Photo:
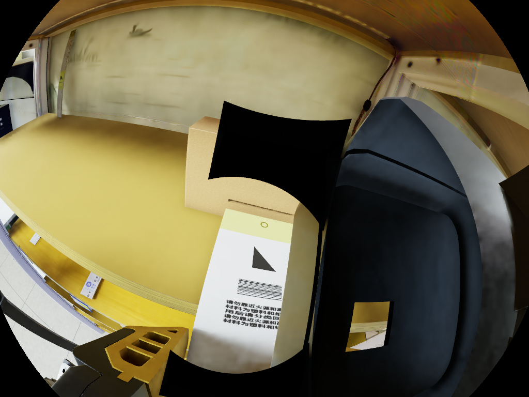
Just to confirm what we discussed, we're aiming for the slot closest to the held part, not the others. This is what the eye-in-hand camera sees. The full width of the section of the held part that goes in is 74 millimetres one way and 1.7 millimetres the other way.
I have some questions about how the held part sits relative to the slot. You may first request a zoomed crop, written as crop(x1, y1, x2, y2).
crop(90, 127, 360, 397)
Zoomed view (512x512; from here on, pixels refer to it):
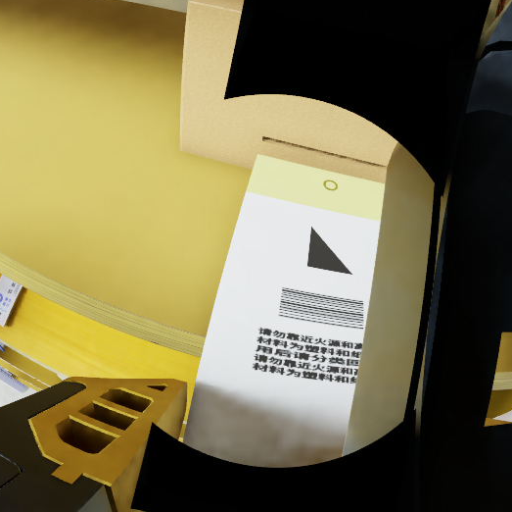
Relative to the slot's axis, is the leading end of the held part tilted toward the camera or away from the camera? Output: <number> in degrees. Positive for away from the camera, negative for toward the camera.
-1
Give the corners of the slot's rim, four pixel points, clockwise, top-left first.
(262, 135), (400, 169), (398, 174), (261, 141)
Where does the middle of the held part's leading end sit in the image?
(331, 172)
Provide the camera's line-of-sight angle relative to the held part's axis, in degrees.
43
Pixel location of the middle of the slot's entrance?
(332, 155)
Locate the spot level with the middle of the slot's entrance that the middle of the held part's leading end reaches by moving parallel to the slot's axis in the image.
(332, 152)
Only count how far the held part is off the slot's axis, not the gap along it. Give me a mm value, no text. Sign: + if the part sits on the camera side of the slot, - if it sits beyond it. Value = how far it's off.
2.6
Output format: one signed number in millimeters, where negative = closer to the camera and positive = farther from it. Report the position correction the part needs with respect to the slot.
2.6
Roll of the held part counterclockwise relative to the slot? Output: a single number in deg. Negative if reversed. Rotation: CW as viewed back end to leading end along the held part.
0
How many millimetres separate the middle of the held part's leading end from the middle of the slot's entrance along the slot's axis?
16.0 mm
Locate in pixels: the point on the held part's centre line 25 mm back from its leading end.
(328, 210)
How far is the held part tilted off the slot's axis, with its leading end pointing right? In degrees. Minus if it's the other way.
0
